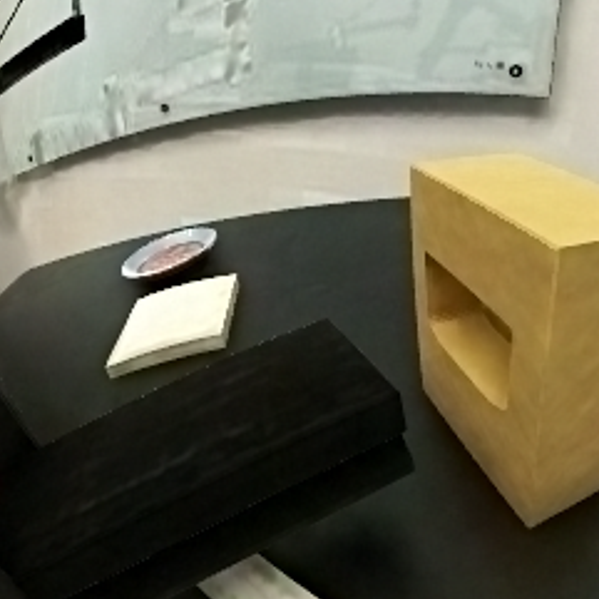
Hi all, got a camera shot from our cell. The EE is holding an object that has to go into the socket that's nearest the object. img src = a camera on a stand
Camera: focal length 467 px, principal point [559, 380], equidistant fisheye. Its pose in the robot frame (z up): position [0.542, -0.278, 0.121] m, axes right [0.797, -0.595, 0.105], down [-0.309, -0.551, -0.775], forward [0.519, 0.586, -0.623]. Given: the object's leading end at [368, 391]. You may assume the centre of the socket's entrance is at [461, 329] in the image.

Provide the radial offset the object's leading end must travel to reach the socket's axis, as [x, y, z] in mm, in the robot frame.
[0.0, 6.6, 6.5]

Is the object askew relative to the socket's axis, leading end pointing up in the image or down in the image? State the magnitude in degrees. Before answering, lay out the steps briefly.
Leading end at [368, 391]
50 mm back along its center line: [208, 463]
If it were straight, that would be at [206, 450]
The difference has a component of 12.0 px down in the image
At about 3.82 px/mm, that's 12.0 / 3.82 = 3.1 mm
Its back end leans asin(3.1 / 50) = 4° that way, so its leading end points up in the image
Answer: 4° up

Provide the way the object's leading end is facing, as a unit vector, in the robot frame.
[0.99, 0.12, -0.01]

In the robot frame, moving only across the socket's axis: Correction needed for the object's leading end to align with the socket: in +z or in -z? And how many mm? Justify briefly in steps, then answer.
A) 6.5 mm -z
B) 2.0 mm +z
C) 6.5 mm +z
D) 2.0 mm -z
Move down in the image ≈ -9.1 mm, along [0.00, -0.61, -0.79]
Move away from the camera ≈ 1.2 mm, along [0.00, 0.79, -0.61]
z: -9.1 × -0.79 + 1.2 × -0.61 = 6.5 mm
Answer: C

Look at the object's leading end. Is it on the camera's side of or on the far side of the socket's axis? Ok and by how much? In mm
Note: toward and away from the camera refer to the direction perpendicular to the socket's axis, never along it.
1.2 mm to the camera's side

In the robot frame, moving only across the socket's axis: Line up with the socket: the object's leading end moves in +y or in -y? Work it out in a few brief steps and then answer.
Move down in the image ≈ -9.1 mm, along [0.00, -0.61, -0.79]
Move away from the camera ≈ 1.2 mm, along [0.00, 0.79, -0.61]
y: -9.1 × -0.61 + 1.2 × 0.79 = 6.5 mm
Answer: +y

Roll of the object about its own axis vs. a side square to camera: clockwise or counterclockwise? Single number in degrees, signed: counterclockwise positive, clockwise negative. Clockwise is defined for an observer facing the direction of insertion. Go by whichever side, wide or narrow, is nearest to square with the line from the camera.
-34

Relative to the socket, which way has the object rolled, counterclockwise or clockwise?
counterclockwise

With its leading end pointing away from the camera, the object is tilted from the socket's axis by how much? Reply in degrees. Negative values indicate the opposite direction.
6

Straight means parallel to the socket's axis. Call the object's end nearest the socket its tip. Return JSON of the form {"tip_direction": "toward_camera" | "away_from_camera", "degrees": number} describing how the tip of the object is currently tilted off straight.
{"tip_direction": "away_from_camera", "degrees": 6}

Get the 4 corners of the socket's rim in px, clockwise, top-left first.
[424, 249], [512, 328], [507, 422], [428, 330]

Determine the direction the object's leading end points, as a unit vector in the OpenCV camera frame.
[0.72, -0.36, 0.59]

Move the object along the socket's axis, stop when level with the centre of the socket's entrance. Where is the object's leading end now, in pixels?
[472, 356]

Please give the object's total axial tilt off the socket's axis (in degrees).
7
